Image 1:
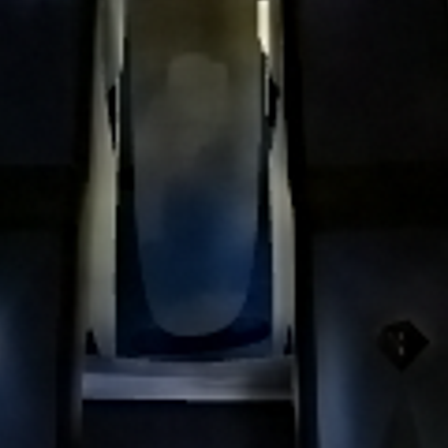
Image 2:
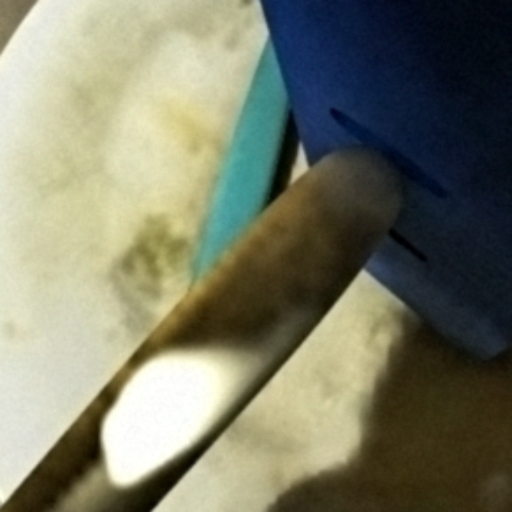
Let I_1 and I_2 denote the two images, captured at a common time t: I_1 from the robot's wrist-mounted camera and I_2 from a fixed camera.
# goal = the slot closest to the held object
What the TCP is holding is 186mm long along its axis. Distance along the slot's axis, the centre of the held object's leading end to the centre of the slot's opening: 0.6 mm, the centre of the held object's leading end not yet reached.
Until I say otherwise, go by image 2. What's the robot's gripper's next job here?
Swing the held object's back end 5° toward the camera, pivoting on its leading end. Then slide it straight in.

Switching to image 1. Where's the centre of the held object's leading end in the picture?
[197, 334]

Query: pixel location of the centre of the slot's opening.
[200, 336]

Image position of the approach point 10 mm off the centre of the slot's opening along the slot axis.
[200, 296]

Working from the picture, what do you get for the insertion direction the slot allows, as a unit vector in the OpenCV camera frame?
[0.02, 0.75, 0.66]

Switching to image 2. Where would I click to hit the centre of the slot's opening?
[385, 152]

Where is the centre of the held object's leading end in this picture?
[385, 157]

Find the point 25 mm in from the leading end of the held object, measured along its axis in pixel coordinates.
[265, 289]

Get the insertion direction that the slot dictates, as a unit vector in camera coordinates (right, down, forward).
[0.68, -0.71, 0.19]

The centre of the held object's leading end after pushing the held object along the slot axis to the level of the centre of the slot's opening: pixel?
[388, 153]

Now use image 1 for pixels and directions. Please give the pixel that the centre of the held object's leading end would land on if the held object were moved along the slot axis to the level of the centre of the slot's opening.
[197, 336]
